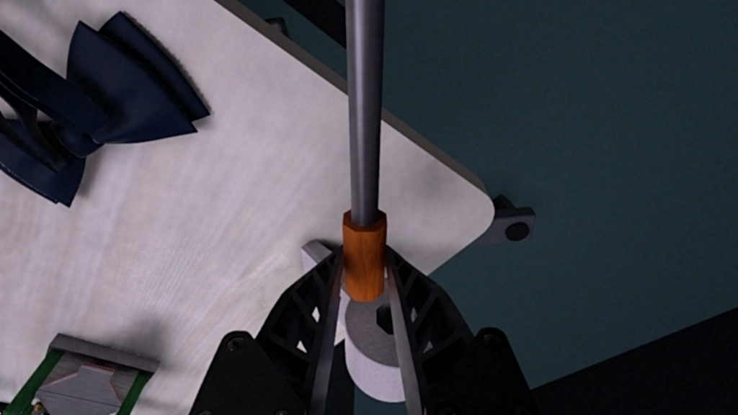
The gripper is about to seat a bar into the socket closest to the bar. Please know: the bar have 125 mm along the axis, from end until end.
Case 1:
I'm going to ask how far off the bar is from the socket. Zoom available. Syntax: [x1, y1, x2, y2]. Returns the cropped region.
[240, 190, 460, 410]
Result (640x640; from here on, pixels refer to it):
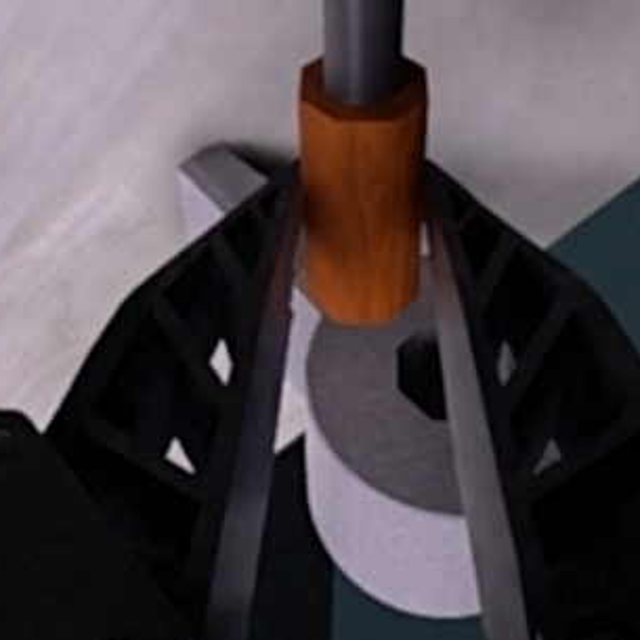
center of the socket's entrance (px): (452, 369)
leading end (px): (363, 280)
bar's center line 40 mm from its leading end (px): (363, 74)
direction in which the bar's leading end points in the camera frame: [-0.01, 0.82, 0.58]
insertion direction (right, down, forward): [-0.02, 0.77, 0.63]
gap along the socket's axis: 27 mm
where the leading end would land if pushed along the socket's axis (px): (360, 378)
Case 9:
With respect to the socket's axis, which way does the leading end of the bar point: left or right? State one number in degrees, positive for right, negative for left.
+1.1
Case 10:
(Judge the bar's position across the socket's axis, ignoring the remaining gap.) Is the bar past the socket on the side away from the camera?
No
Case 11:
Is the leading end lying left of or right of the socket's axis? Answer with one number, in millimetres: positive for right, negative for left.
-16
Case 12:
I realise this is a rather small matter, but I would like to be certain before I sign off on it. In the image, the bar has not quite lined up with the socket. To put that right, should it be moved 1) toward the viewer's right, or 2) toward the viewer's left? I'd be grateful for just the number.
1
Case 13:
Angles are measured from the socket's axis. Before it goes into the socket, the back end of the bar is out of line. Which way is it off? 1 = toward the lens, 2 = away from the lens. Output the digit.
2
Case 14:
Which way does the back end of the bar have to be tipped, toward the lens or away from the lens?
Toward the lens
